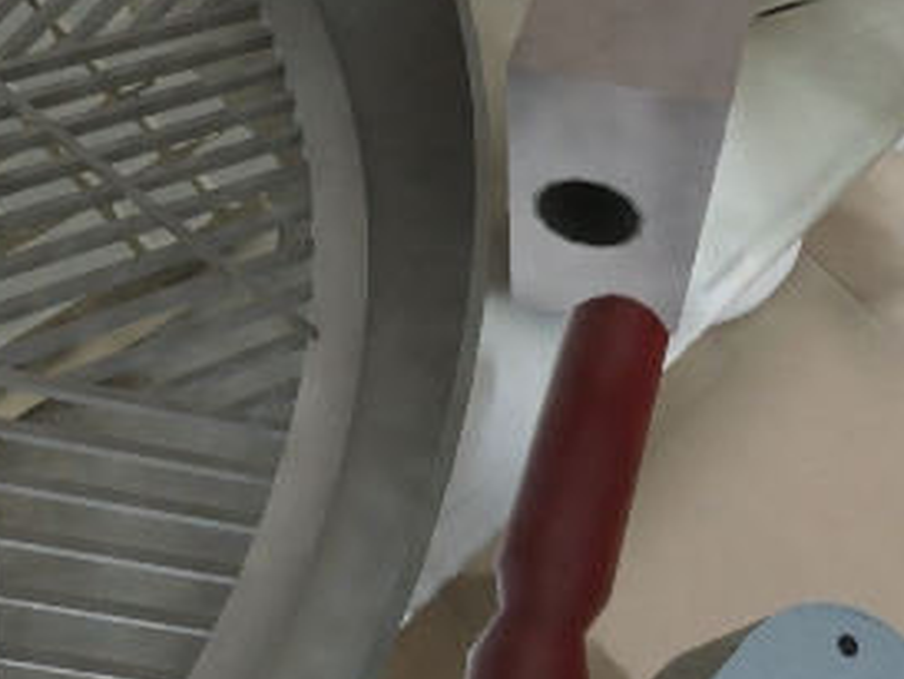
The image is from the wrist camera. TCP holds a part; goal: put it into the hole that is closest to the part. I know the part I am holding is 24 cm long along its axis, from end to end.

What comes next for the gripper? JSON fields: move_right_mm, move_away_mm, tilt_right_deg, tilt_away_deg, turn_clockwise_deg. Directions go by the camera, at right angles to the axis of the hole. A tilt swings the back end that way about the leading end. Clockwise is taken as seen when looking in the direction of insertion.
{"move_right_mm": -11.7, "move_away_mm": -2.6, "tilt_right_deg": 1, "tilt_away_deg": -2, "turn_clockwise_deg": 0}
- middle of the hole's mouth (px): (587, 214)
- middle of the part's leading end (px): (622, 312)
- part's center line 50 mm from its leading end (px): (559, 555)
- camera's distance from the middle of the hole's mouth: 21.2 cm
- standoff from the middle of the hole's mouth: 19 mm
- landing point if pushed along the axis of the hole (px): (640, 235)
